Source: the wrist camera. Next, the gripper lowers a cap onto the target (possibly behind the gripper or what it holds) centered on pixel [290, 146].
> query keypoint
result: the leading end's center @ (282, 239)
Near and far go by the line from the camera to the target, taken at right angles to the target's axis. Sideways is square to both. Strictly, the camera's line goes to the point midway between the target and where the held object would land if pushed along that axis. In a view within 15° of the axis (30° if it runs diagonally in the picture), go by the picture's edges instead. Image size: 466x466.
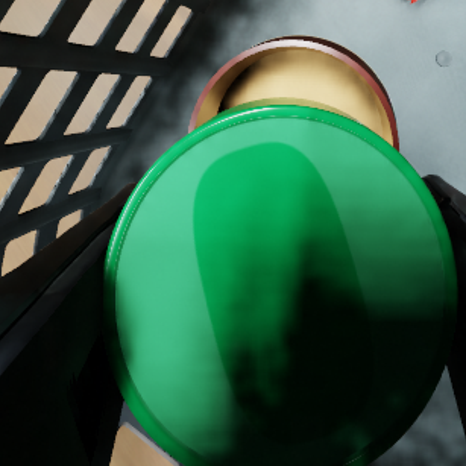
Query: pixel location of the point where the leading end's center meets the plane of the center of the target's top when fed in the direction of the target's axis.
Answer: (287, 220)

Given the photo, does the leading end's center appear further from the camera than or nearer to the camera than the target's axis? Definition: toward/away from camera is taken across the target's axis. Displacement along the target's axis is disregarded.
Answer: further

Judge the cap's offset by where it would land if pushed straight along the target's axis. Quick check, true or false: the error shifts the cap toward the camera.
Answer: False

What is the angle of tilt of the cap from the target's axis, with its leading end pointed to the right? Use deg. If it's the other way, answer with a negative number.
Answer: -6.3

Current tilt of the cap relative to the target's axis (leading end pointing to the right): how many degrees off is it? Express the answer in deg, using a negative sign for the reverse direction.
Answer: -6.3

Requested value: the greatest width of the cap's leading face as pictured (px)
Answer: 300

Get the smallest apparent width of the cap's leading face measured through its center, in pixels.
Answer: 279

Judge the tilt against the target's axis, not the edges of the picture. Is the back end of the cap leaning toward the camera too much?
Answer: Yes

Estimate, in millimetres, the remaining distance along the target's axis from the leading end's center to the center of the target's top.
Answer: Hard to tell from nearly end-on: roughly 8 to 19 mm. A side view would settle it.

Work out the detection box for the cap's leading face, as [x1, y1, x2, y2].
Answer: [140, 97, 420, 395]
